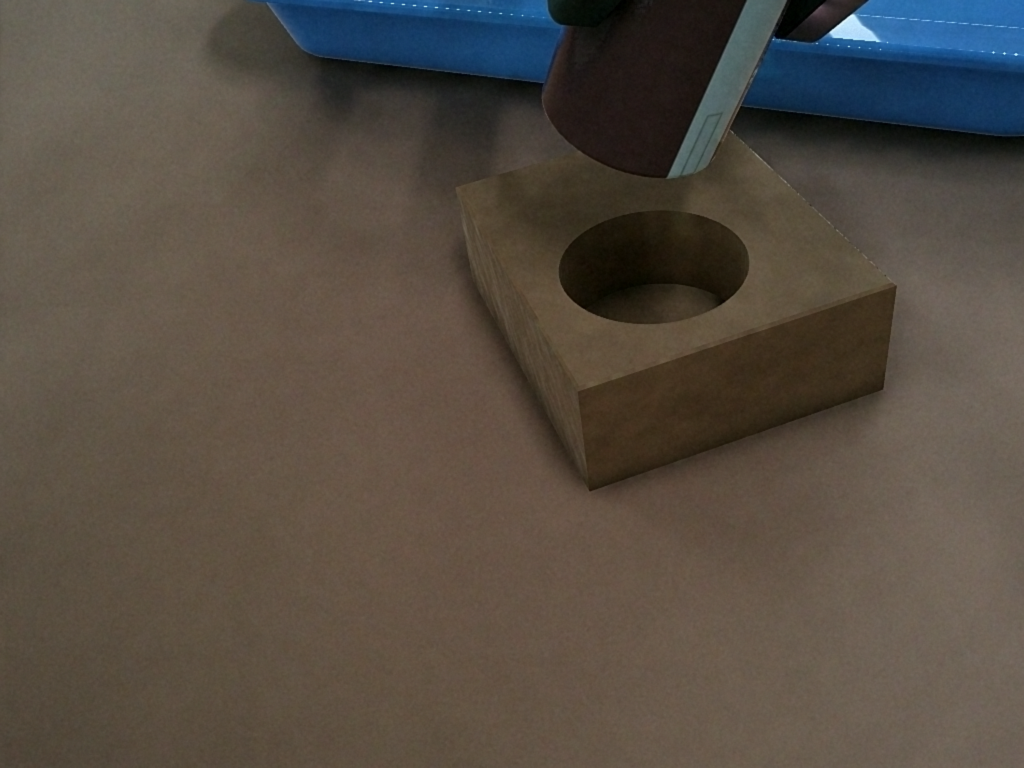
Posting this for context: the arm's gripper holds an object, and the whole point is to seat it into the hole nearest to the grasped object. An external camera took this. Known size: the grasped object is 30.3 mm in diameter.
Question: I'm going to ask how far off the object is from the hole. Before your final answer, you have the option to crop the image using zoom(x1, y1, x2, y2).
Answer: zoom(410, 30, 860, 480)
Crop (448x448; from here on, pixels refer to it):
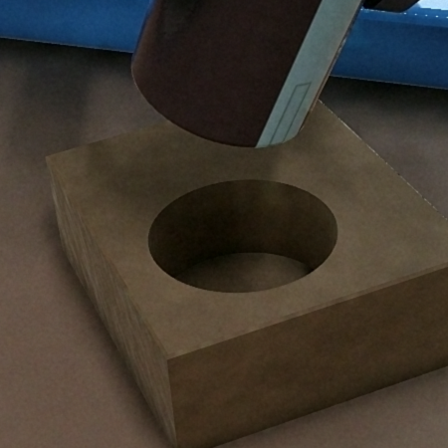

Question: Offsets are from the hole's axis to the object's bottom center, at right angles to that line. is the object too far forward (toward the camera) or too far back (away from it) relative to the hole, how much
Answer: too far back, 3.5 mm

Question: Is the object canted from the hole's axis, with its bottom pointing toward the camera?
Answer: no

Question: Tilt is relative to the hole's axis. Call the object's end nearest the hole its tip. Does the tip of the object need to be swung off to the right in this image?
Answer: Yes.

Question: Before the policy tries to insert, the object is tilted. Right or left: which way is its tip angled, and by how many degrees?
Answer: Left, 22 degrees

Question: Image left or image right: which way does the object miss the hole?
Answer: Image left

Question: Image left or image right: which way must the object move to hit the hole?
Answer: Image right
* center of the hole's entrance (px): (241, 232)
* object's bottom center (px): (218, 90)
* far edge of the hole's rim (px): (238, 180)
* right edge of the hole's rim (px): (337, 225)
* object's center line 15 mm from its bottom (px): (250, 11)
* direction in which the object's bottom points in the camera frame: [-0.25, 0.64, 0.73]

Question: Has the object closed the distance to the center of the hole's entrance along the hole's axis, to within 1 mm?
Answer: no
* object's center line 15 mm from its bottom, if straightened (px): (212, 3)
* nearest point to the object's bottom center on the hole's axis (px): (234, 100)
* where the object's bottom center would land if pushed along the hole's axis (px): (226, 222)
